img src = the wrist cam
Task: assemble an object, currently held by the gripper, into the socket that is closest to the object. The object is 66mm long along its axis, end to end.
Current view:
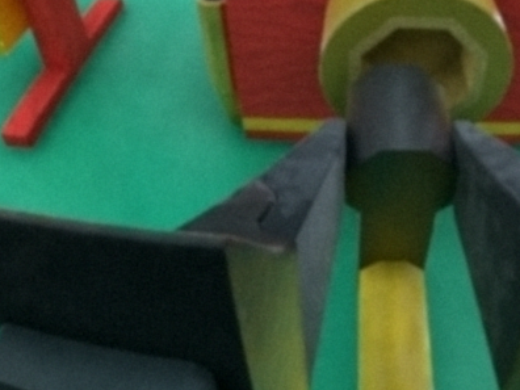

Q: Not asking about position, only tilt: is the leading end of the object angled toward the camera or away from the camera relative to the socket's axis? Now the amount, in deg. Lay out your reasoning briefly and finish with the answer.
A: Leading end at [394, 102]
50 mm back along its center line: [408, 294]
If it were straight, that would be at [405, 297]
The difference has a component of 3.4 px toward the camera
At about 2.7 px/mm, that's 3.4 / 2.7 = 1.3 mm
Its tail end leans asin(1.3 / 50) = 1° that way, so its leading end points away from the camera
=> 1° away
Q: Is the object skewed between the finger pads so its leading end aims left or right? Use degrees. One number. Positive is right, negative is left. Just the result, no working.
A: 0
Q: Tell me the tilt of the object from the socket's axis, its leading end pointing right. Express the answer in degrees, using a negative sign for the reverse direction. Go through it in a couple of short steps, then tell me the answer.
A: Leading end at [394, 102]
50 mm back along its center line: [408, 294]
If it were straight, that would be at [405, 297]
The difference has a component of 3.7 px right
At about 6.08 px/mm, that's 3.7 / 6.08 = 0.6 mm
Its tail end leans asin(0.6 / 50) = 1° that way, so its leading end points left
=> -1
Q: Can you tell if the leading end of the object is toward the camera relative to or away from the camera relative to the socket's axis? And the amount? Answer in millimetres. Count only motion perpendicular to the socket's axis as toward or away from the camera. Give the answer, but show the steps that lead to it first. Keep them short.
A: Leading end at [394, 102], socket at [417, 76]
Gap along the axis ≈ 7.0 mm
Pushed straight in, it lands at [393, 83]
Its miss has a component of 4.6 px away from the camera
Scale that way ≈ 3.23 px/mm
Offset = 4.6 / 3.23 = 1.4 mm
=> 1.4 mm away
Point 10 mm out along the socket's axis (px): [420, 103]
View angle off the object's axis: 39°
